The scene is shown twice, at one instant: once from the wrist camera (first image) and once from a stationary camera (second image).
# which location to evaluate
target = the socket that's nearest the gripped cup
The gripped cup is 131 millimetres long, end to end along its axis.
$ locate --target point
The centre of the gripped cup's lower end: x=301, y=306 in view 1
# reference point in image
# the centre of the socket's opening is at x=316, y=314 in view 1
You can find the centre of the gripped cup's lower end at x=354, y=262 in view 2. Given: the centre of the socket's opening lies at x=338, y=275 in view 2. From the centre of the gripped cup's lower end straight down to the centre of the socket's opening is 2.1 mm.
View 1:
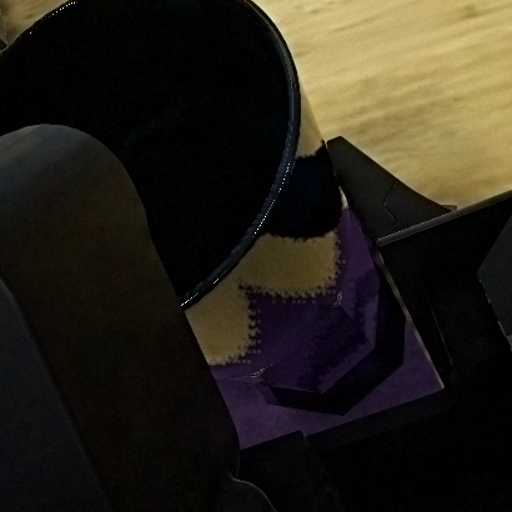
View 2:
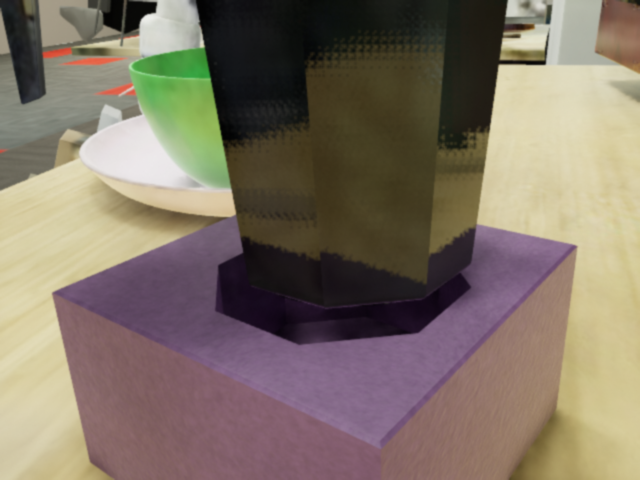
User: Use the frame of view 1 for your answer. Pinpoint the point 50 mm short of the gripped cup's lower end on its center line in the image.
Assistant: x=249, y=260
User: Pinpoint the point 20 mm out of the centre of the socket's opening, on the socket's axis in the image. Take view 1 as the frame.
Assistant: x=301, y=295
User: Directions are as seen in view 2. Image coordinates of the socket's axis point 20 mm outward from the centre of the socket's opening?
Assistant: x=335, y=194
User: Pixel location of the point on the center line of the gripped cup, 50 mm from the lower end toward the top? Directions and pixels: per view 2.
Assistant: x=347, y=41
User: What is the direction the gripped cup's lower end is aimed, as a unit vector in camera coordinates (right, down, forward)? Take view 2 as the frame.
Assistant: [0.05, 0.94, 0.33]
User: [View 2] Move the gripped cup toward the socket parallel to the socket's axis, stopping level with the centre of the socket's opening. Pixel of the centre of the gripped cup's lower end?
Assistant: x=354, y=270
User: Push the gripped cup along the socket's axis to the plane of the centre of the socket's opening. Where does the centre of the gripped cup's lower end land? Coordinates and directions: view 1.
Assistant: x=303, y=308
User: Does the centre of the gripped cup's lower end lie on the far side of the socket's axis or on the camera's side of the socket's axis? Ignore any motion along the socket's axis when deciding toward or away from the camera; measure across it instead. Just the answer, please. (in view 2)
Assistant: Far side
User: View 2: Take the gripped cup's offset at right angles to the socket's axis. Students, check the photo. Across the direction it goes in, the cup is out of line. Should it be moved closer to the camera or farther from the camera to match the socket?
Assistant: Closer
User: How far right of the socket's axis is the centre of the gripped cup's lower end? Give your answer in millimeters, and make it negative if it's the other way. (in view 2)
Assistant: 3.9
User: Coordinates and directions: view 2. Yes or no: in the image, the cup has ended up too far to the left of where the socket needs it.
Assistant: No
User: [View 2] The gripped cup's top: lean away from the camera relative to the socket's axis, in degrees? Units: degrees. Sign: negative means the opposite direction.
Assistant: 3
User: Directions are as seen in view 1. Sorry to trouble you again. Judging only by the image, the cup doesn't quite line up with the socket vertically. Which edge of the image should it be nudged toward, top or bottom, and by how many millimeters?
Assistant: Bottom, 2.4 mm
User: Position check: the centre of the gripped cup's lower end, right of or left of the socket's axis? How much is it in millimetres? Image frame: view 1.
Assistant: Left, 4.1 mm
